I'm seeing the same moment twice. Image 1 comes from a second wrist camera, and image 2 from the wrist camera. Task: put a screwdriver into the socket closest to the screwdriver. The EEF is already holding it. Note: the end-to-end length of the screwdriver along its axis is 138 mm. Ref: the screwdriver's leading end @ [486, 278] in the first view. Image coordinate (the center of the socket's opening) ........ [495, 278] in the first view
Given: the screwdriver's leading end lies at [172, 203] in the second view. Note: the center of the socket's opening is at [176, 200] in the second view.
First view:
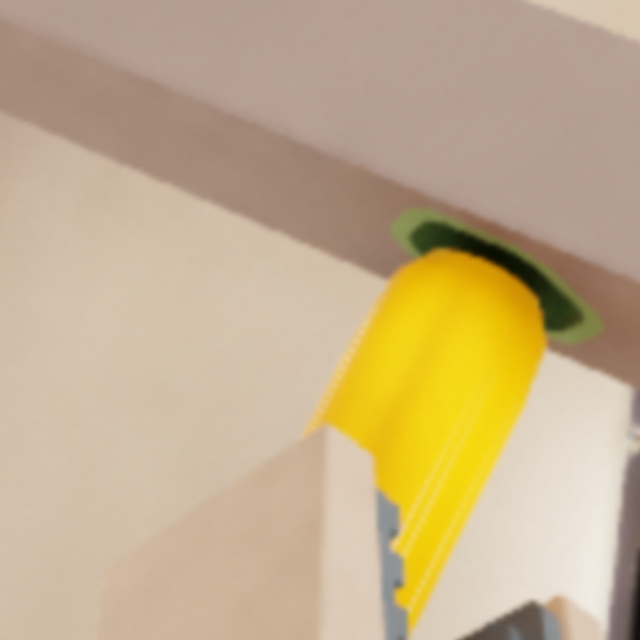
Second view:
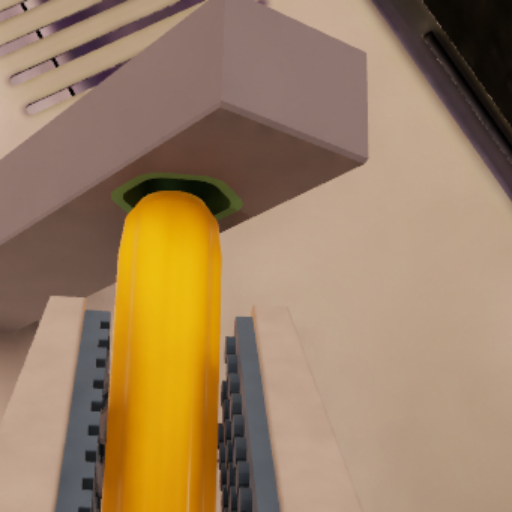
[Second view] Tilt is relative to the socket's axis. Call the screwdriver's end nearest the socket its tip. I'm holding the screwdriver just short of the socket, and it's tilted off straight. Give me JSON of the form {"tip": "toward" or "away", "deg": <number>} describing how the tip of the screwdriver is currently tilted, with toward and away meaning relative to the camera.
{"tip": "away", "deg": 4}
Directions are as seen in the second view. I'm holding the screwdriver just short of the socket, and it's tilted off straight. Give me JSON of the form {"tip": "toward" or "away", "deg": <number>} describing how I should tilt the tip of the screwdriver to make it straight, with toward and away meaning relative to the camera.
{"tip": "toward", "deg": 4}
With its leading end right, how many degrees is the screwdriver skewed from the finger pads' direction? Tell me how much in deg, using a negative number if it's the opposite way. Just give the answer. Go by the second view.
1
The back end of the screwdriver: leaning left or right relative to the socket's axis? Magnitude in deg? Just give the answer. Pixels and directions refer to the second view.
0°
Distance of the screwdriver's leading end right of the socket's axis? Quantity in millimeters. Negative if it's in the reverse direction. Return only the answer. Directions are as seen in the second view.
-0.5
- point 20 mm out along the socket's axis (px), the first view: [358, 514]
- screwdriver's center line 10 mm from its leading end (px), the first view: [425, 396]
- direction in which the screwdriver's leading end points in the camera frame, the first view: [0.45, -0.87, 0.19]
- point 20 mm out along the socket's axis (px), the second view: [169, 343]
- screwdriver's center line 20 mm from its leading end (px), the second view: [165, 342]
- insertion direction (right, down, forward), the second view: [0.06, -0.93, 0.35]
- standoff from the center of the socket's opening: 0.4 mm
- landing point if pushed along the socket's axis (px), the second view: [172, 200]
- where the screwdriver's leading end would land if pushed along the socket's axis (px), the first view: [488, 273]
